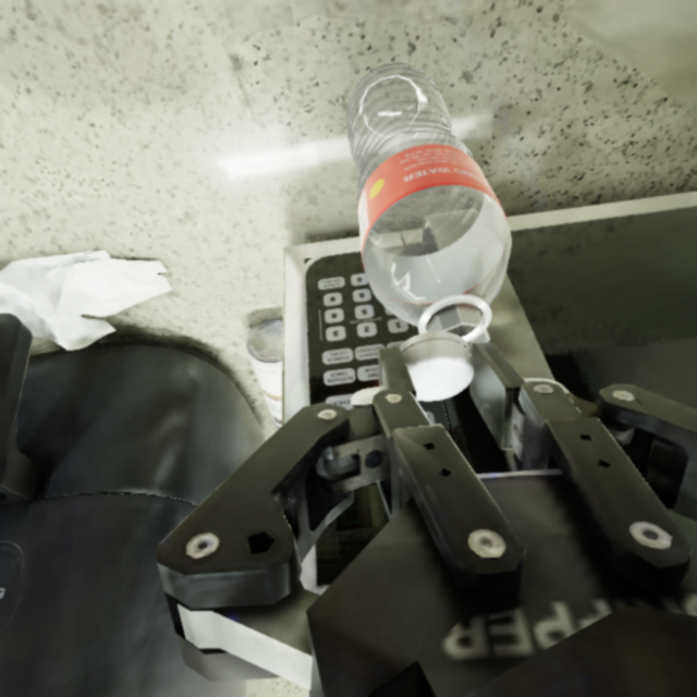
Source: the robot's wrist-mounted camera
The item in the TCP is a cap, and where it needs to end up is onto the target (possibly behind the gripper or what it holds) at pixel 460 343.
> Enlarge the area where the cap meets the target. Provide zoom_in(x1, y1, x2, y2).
zoom_in(350, 260, 540, 450)
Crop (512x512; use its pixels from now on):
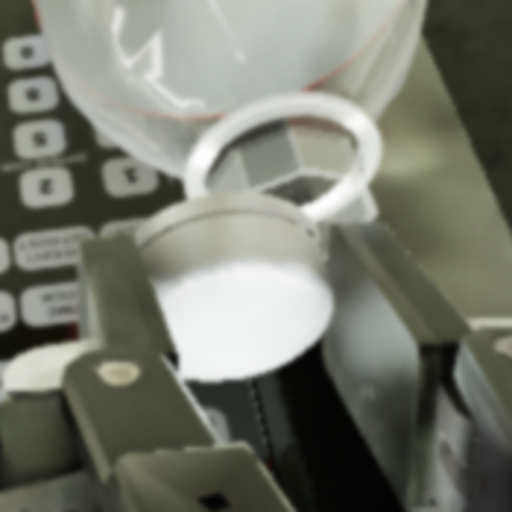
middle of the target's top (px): (296, 223)
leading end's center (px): (218, 257)
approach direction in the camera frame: [-0.08, -0.77, 0.63]
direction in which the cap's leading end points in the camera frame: [-0.06, -0.77, 0.64]
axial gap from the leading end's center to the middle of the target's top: 4.7 mm
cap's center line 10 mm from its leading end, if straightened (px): (232, 316)
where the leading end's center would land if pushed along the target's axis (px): (211, 231)
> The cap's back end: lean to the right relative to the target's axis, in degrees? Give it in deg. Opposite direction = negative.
-1
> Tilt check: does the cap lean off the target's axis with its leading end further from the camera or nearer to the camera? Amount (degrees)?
further, 1 degree
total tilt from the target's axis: 1 degree
